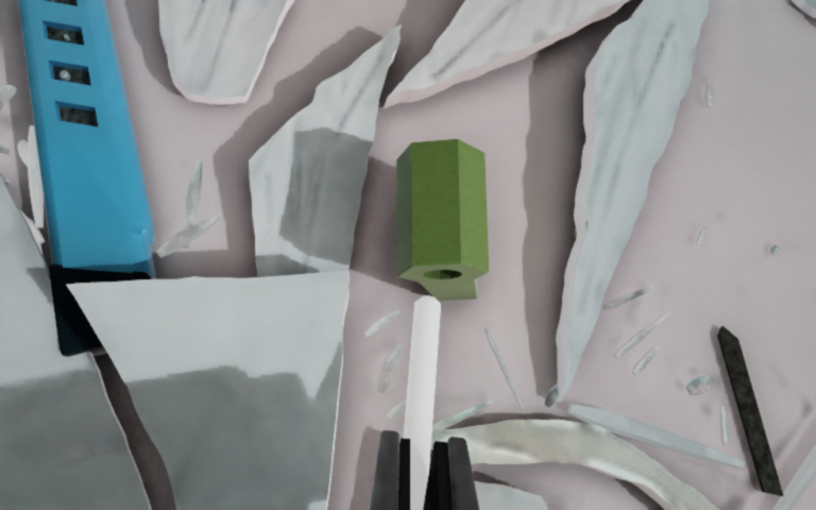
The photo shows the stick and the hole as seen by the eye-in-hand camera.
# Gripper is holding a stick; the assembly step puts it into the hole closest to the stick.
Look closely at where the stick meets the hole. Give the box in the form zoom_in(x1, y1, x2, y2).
zoom_in(320, 220, 530, 430)
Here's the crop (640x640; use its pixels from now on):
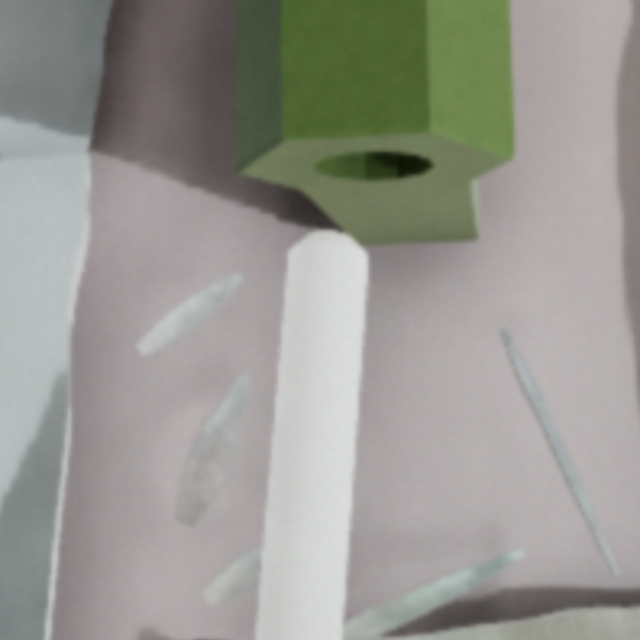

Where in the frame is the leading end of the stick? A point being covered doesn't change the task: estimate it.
[330, 238]

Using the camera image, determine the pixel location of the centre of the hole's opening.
[373, 166]

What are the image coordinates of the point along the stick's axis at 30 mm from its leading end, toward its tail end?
[303, 580]

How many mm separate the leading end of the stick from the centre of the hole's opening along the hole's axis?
7.1 mm

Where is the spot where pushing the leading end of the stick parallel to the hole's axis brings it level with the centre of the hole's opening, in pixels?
[329, 159]

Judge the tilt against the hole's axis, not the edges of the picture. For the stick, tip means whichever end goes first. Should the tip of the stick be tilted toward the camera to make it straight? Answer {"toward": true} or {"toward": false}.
{"toward": true}

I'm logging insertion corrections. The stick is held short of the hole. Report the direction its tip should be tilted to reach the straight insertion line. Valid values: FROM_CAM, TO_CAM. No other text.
TO_CAM

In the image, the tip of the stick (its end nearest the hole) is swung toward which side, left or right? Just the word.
right

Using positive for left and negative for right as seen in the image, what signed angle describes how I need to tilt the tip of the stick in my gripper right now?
5°
